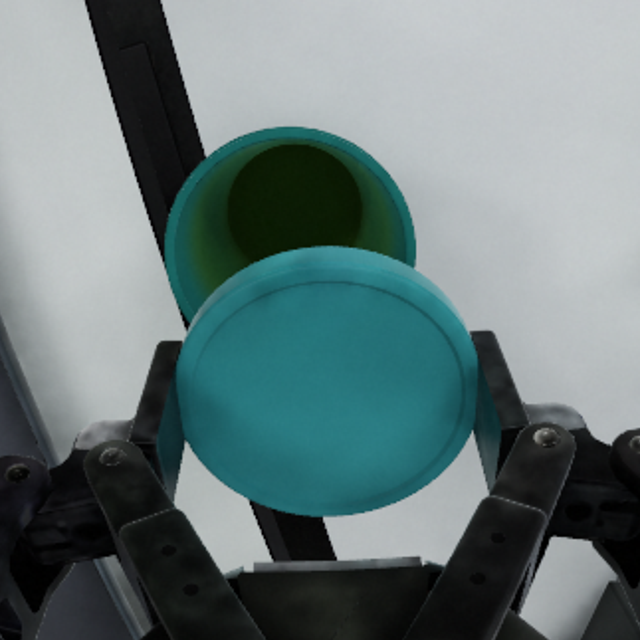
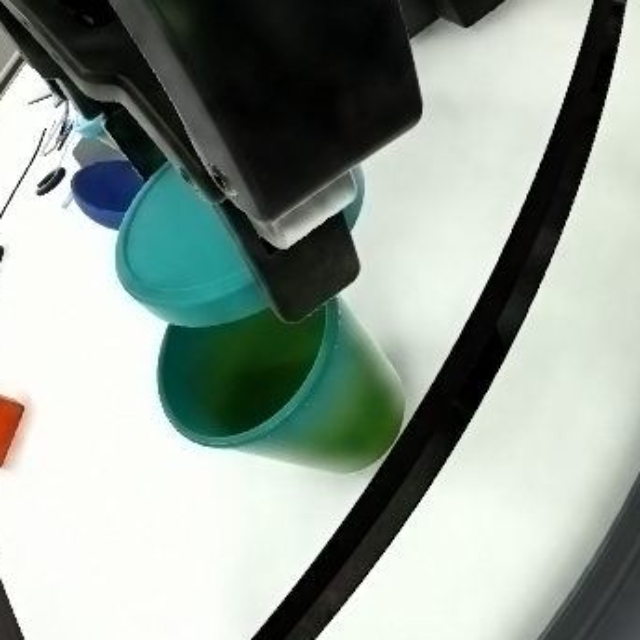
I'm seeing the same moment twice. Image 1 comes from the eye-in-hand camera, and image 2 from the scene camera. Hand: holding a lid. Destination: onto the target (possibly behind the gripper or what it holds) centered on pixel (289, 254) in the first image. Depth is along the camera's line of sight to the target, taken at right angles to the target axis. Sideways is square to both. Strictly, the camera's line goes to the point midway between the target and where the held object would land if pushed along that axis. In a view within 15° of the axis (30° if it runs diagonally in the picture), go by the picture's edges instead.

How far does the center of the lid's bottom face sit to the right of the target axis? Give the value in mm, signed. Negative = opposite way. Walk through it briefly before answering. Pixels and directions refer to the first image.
Leading end at [327, 383], target at [289, 254]
Gap along the axis ≈ 20.5 mm
Pushed straight on, it lands at [325, 354]
Its miss has a component of 36.6 px to the right
Scale that way ≈ 3.79 px/mm
Offset = 36.6 / 3.79 = 9.7 mm
Answer: 9.7

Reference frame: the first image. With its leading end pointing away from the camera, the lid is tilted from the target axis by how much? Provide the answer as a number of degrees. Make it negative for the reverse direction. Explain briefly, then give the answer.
If it were straight, the lid would be seen about 22° from end-on
It's seen about 32° from end-on
Its tail end leans 32 - 22 = 10° further from the camera, so its leading end points nearer to the camera
Answer: -10

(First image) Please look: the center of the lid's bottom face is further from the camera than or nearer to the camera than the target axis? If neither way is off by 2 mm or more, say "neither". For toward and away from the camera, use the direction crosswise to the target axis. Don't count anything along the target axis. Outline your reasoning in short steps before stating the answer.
The first image: leading end at [327, 383], target at [289, 254]
The second image: leading end at [238, 215], target at [234, 336]
Let g be the gap along the axis, d the offset away from the first image's camera, and s the offset to the right in the first image
s ≈ 9.7 mm
In the first image it looks 30.0 mm out along the axis: 0.22 g + 0.97 d - 0.11 s = 30.0
In the second image it looks 16.4 mm out along the axis: 0.73 g - 0.18 d + 0.66 s = 16.4
Solving: g = 20.4 mm, d = 27.4 mm
Answer: Further
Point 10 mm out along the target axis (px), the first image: [288, 263]
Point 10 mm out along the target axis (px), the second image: [212, 322]
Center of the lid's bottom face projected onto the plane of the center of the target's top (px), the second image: [280, 253]
